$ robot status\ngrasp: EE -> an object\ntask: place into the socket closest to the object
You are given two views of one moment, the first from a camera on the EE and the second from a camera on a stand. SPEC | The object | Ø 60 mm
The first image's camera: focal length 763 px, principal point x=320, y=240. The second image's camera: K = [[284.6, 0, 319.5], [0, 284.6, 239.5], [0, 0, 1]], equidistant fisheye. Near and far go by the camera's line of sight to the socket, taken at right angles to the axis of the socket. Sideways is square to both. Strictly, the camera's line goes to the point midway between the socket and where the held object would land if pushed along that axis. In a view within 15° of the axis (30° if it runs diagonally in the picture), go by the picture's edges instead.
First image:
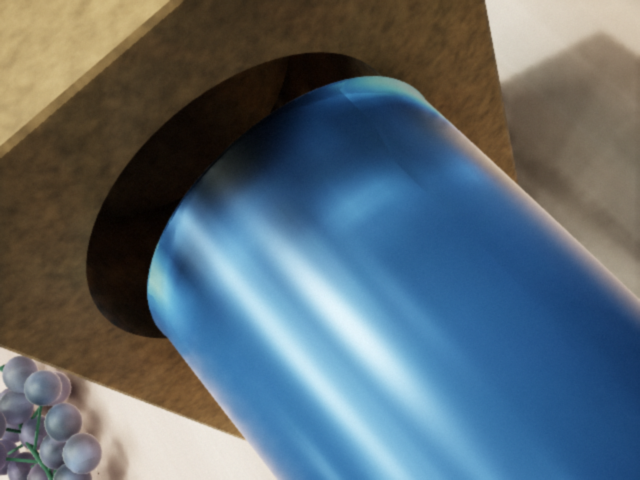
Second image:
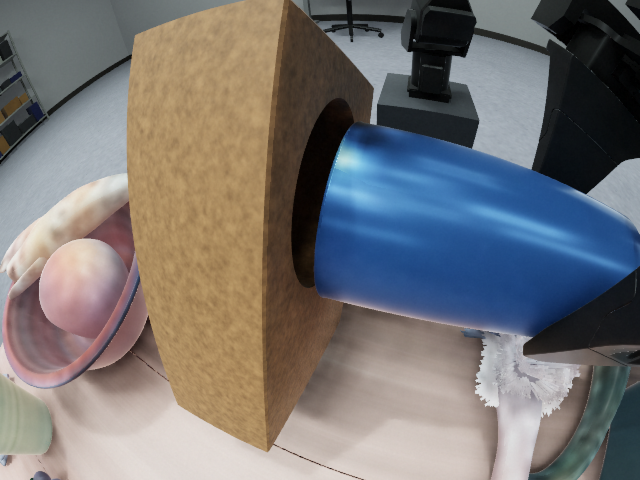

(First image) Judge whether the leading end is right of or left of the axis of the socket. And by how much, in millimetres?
4.2 mm right
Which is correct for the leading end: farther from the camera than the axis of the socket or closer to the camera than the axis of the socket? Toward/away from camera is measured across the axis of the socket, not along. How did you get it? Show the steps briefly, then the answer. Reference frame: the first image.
The first image: leading end at x=299, y=221, socket at x=257, y=210
The second image: leading end at x=344, y=210, socket at x=332, y=194
Let g be the gap along the axis, d the offset away from the first image's camera, and s the offset to the right in the first image
s ≈ 4.2 mm
In the first image it looks 6.2 mm out along the axis: 0.83 g + 0.56 d - 0.01 s = 6.2
In the second image it looks 4.5 mm across the axis (down is positive): 0.98 d - 0.22 s = 4.5
Solving: g = 3.8 mm, d = 5.5 mm
Answer: farther
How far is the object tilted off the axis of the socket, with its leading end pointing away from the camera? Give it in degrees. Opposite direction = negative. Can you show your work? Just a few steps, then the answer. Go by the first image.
If it were straight, the object would be seen about 59° from end-on
It's seen about 60° from end-on
Its rear end leans 60 - 59 = 1° farther from the camera, so its leading end points closer to the camera
Answer: -1
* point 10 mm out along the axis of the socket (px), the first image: x=290, y=249
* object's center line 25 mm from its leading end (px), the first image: x=391, y=322
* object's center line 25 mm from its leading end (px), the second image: x=417, y=226
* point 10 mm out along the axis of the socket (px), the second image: x=362, y=200
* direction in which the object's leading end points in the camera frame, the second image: [-0.94, -0.23, 0.25]
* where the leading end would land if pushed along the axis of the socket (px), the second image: x=334, y=208
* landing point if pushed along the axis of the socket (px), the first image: x=287, y=207
